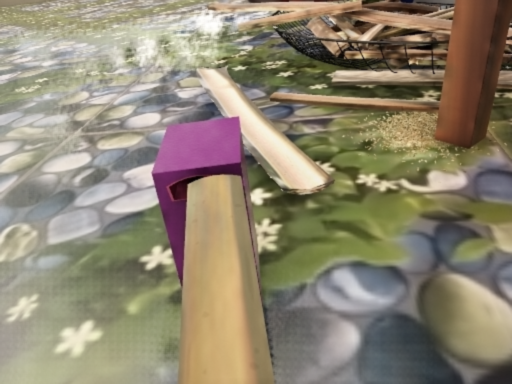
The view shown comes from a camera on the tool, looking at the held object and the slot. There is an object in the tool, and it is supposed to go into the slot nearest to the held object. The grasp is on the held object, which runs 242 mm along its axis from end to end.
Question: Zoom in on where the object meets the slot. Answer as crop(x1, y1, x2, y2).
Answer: crop(100, 90, 320, 310)
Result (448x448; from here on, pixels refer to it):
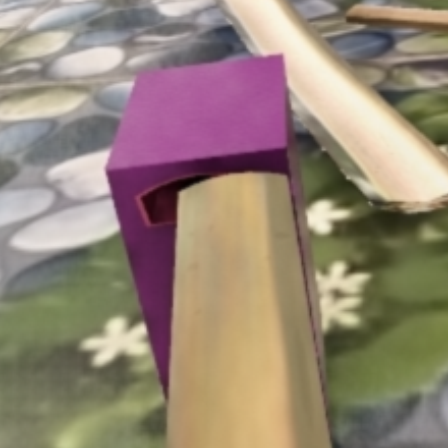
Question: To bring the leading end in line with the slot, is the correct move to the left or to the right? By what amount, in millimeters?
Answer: 6.3 mm left
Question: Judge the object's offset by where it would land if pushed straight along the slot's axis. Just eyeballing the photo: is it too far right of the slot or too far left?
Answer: It's too far right.
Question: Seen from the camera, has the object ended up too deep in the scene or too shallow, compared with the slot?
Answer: Too shallow
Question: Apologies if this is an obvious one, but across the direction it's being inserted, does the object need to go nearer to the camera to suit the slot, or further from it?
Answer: further
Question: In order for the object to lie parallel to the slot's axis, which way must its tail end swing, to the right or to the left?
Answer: Left
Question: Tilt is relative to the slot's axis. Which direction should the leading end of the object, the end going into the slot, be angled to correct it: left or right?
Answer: right
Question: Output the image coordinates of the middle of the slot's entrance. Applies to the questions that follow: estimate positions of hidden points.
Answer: (201, 196)
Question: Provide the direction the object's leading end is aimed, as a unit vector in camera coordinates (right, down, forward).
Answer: [-0.10, -0.49, 0.86]
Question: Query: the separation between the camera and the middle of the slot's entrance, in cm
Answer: 19.8 cm
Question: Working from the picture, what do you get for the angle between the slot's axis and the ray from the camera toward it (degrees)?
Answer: 29
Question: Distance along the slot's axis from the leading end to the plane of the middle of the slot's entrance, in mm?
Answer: 5.3 mm
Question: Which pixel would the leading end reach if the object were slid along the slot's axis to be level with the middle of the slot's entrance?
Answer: (234, 176)
